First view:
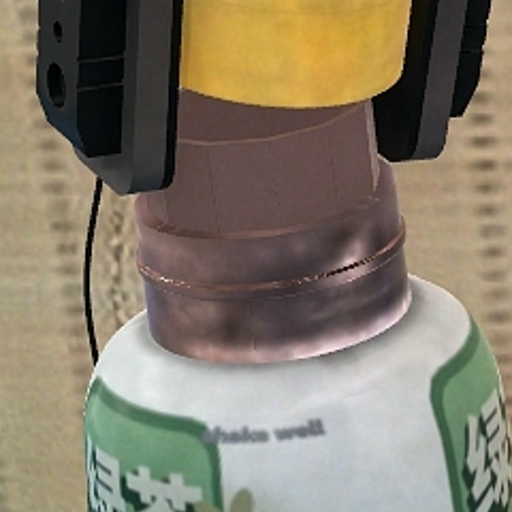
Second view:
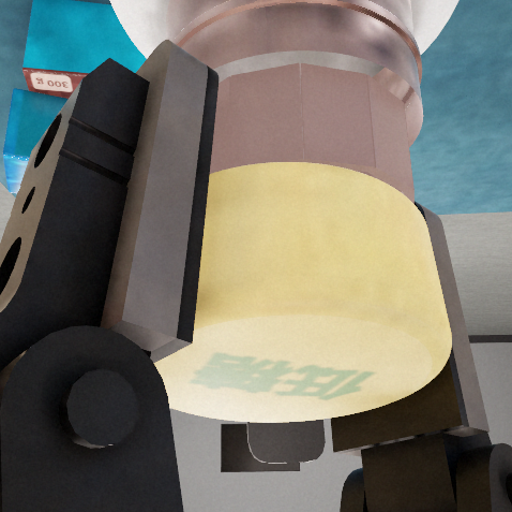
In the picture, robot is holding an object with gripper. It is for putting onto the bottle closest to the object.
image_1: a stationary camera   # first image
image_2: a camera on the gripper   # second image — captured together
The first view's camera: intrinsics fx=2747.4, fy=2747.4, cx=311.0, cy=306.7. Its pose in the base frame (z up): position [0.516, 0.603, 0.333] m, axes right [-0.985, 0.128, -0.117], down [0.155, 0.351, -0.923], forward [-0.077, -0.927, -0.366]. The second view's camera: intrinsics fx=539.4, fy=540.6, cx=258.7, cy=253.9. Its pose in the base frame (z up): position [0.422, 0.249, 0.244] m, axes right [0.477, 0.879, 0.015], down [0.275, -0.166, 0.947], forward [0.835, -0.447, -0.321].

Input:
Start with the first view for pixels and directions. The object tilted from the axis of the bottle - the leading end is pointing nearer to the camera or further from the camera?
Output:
Further
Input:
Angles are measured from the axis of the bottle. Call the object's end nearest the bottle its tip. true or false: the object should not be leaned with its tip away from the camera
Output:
true
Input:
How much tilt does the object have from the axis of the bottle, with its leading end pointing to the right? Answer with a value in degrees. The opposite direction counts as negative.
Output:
-13
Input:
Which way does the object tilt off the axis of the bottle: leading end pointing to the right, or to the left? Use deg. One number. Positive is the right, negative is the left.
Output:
-13
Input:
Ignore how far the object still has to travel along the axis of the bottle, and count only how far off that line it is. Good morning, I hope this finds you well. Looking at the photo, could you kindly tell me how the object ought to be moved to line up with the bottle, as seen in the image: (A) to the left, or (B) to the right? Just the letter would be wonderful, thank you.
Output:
A
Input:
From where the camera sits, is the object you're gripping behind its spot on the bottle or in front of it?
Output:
Behind
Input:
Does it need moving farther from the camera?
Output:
No.
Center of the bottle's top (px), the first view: (253, 105)
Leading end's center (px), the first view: (264, 52)
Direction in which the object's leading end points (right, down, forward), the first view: [-0.12, 0.88, 0.46]
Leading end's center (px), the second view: (278, 261)
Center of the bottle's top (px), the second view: (294, 217)
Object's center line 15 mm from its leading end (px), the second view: (283, 364)
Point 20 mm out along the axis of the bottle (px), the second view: (299, 355)
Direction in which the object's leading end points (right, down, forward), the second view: [-0.02, -0.84, 0.55]
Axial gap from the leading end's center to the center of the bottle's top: 7 mm
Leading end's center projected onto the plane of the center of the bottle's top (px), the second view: (277, 212)
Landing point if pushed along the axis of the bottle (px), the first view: (270, 100)
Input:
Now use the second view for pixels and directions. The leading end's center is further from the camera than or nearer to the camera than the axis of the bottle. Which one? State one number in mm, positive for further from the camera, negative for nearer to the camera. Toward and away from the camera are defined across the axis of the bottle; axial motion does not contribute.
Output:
-2
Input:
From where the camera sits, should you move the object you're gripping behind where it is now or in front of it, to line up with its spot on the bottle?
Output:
Behind
